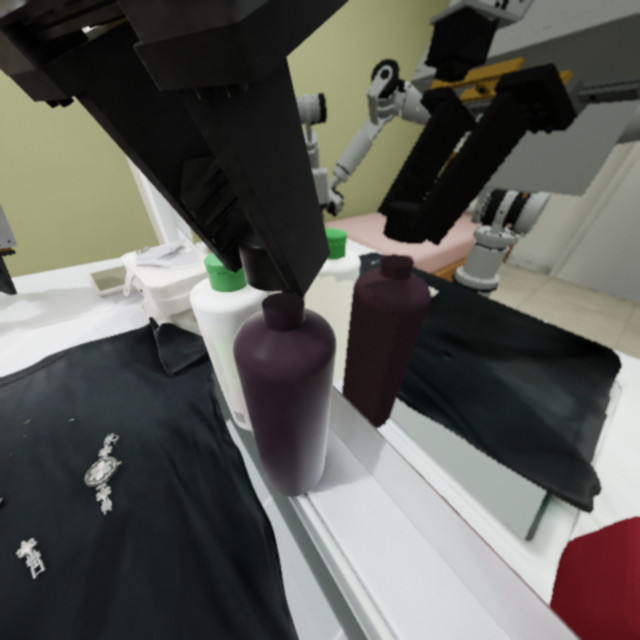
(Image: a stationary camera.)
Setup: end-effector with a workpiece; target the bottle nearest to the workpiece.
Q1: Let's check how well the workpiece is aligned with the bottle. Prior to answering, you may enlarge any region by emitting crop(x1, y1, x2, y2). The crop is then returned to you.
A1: crop(220, 260, 320, 360)
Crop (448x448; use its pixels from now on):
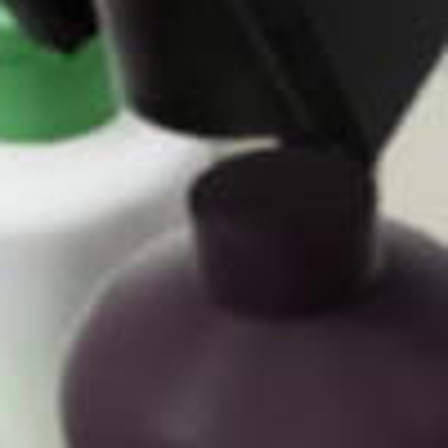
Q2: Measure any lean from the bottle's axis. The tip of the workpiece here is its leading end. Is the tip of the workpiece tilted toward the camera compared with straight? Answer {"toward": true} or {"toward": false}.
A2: {"toward": false}
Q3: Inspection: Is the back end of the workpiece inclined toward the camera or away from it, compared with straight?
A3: The back end is inclined 3° toward the camera.
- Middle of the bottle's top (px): [283, 192]
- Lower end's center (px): [255, 68]
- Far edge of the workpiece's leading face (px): [251, 7]
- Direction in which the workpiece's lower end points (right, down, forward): [0.00, 0.77, 0.64]
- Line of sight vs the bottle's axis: 57°
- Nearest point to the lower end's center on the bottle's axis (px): [273, 66]
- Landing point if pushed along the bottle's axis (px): [267, 194]
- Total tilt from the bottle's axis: 3°
